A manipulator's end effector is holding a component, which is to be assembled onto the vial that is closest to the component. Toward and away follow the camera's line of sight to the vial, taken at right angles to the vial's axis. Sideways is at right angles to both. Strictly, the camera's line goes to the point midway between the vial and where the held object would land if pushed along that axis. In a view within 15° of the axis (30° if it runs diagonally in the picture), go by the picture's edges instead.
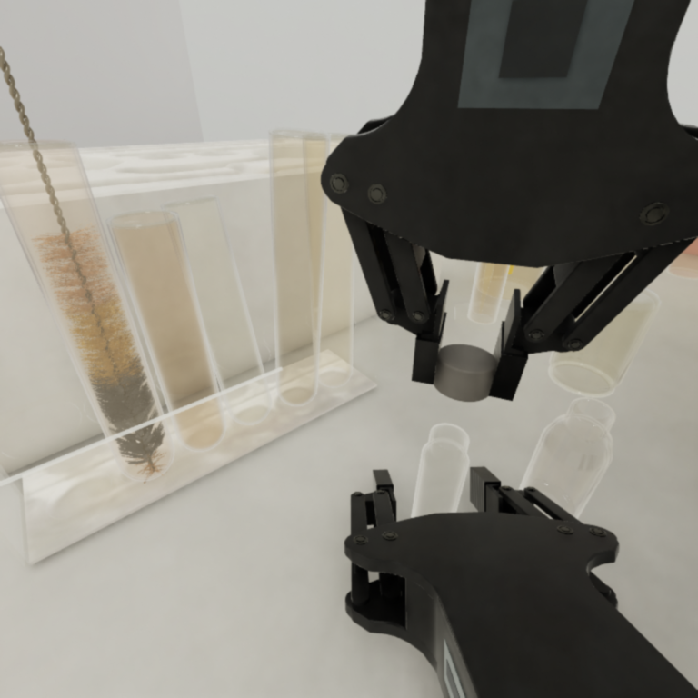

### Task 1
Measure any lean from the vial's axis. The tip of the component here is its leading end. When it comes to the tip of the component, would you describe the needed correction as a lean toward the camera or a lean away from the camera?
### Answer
Away
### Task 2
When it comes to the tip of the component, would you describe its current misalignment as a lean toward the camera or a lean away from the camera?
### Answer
Toward
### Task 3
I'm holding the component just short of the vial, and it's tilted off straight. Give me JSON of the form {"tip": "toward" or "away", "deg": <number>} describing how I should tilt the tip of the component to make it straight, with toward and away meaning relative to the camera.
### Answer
{"tip": "away", "deg": 5}
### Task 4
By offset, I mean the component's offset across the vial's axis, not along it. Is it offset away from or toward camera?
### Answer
Toward
